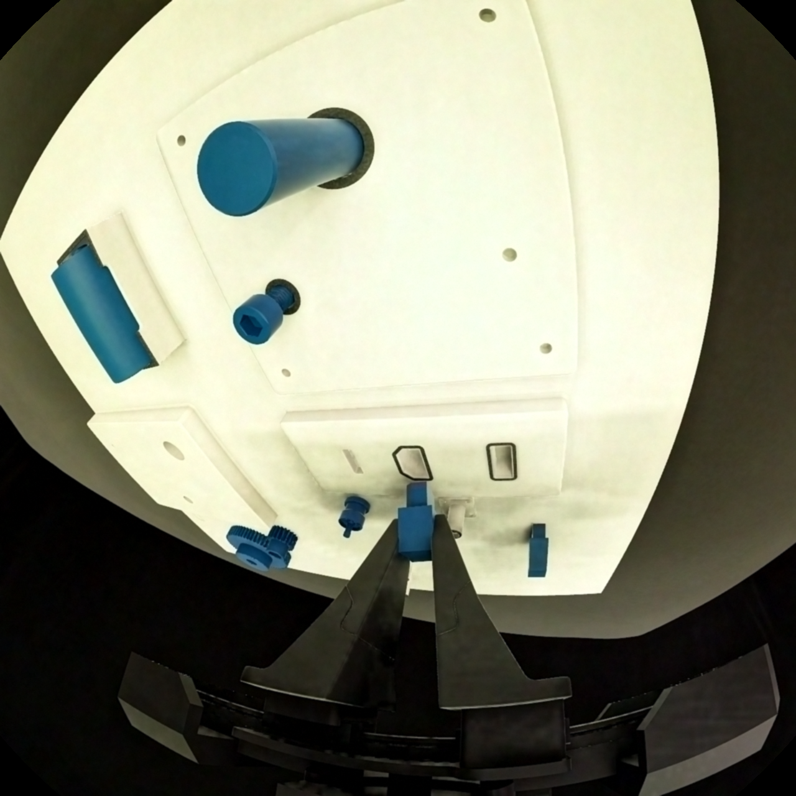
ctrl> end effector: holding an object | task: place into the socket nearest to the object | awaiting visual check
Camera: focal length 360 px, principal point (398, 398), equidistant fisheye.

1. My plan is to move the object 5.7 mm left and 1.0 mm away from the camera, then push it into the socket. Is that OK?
Not yet. Tilt the object's rear end 14° left and 11° towards the camera, pivoting on its leading end. Then make that move, and slide it straight in.

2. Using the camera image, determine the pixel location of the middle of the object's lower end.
(420, 490)

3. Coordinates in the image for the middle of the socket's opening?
(412, 464)

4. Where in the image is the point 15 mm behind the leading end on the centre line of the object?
(421, 526)

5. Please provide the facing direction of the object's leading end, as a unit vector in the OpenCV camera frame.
[0.00, -0.80, 0.60]

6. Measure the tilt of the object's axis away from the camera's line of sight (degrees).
68

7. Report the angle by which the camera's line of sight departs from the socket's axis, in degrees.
53

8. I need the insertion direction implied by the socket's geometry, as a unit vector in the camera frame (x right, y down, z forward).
[0.23, -0.65, 0.73]

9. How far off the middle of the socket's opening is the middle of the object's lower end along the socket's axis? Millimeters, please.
12.3 mm

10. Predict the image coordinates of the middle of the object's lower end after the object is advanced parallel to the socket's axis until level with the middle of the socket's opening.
(426, 465)
